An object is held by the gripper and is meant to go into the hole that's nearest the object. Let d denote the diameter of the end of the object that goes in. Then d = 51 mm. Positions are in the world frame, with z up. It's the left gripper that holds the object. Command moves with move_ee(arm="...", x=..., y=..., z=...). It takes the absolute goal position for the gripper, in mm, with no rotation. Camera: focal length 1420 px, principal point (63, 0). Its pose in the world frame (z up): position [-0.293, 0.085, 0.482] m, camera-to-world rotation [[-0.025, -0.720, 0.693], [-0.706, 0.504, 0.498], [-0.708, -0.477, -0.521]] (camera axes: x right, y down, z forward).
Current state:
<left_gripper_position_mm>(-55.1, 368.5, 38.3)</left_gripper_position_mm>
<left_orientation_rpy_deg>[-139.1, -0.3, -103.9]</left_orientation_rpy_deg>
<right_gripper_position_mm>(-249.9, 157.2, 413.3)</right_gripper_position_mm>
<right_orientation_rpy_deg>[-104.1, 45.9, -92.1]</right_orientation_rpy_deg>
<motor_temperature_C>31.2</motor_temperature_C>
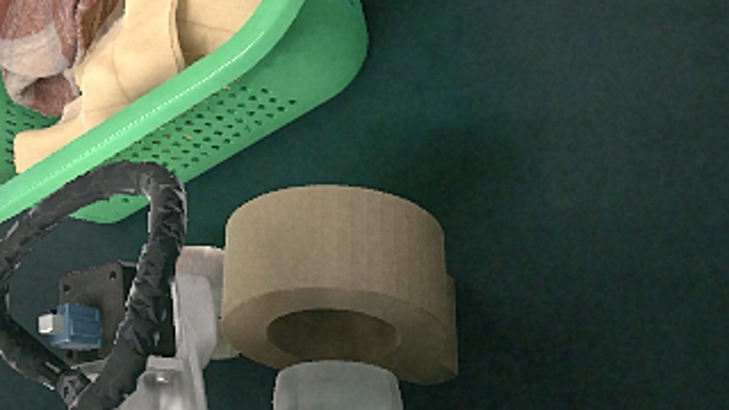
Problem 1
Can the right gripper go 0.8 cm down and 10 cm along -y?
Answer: move_ee(arm="right", x=-249.9, y=57.2, z=405.3)
